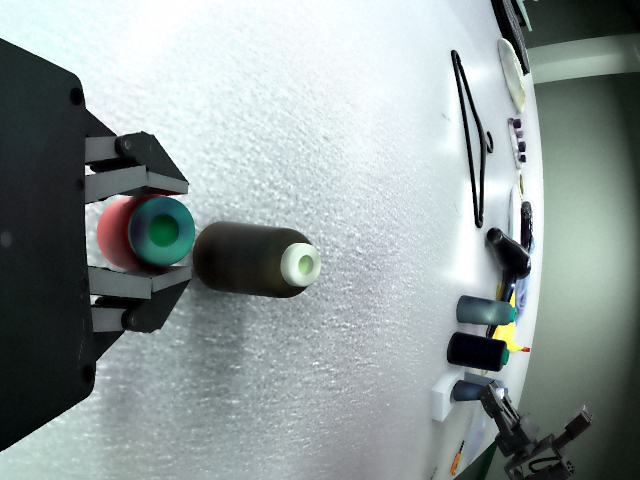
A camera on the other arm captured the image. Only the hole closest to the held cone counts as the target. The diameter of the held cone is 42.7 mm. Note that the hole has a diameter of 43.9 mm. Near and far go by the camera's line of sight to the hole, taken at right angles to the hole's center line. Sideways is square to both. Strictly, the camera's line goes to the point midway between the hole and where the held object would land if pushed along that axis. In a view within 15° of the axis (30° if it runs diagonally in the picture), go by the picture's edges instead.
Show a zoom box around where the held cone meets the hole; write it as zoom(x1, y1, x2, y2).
zoom(430, 340, 530, 440)
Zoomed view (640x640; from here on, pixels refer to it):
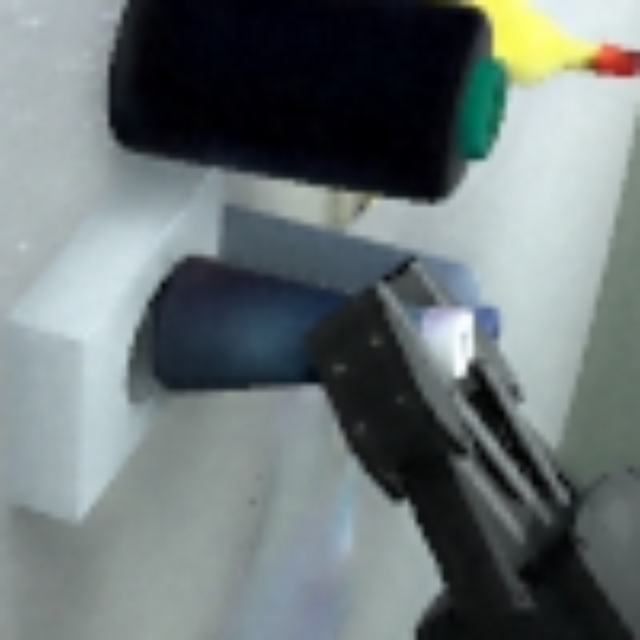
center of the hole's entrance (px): [157, 338]
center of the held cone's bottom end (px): [176, 323]
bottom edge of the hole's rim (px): [134, 406]
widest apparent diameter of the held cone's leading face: 139 px
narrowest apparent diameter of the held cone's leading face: 51 px
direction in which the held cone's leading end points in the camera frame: [-0.67, 0.15, 0.72]
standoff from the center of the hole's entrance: 0.007 m
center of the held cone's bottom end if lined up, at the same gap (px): [178, 343]
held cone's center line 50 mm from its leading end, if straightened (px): [329, 361]
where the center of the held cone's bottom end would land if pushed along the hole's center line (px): [155, 317]
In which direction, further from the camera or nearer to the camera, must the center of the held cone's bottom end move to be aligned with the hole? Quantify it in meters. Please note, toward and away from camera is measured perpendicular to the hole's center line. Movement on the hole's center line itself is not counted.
Hard to tell from this view: probably between 0.003 m further and 0.029 m further. A closer look or another angle would help.
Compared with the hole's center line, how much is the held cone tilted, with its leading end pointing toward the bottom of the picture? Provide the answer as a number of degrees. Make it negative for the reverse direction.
8
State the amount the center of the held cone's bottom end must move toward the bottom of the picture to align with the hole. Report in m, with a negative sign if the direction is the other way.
0.006
